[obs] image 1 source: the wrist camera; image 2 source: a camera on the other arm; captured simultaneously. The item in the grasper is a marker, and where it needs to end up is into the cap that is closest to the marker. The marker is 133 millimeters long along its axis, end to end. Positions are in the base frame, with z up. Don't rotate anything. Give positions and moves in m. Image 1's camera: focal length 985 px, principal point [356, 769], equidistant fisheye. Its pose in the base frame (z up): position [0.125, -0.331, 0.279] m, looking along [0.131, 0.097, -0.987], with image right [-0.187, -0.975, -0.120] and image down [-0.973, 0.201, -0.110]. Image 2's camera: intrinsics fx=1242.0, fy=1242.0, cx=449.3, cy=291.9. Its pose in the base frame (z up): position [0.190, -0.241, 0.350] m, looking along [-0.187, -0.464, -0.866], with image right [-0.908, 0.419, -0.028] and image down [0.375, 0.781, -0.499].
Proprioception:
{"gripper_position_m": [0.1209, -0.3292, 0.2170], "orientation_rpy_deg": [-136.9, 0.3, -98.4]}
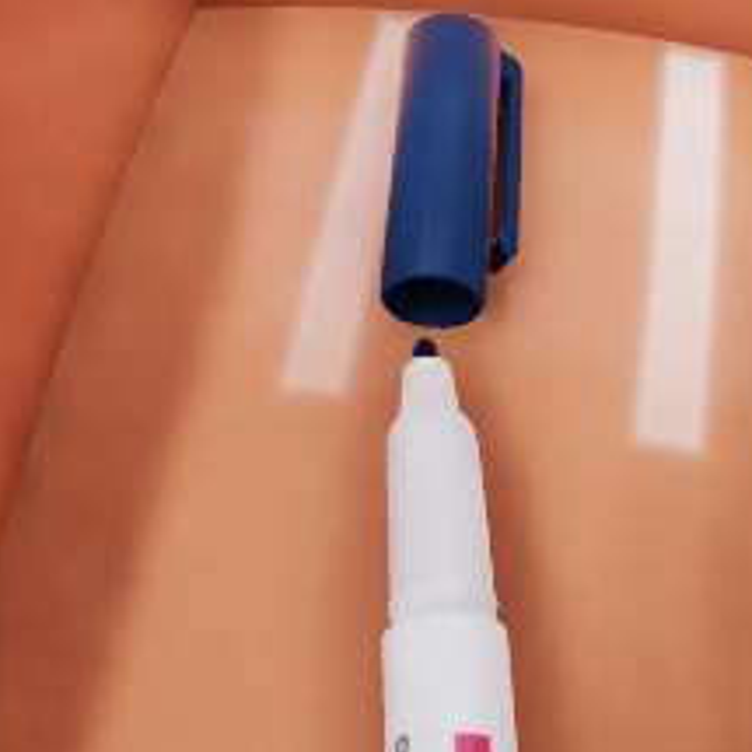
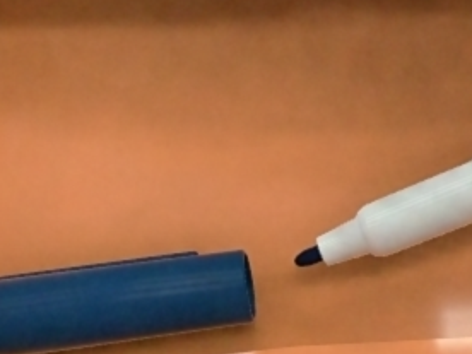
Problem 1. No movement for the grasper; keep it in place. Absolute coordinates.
[0.1209, -0.3292, 0.2170]
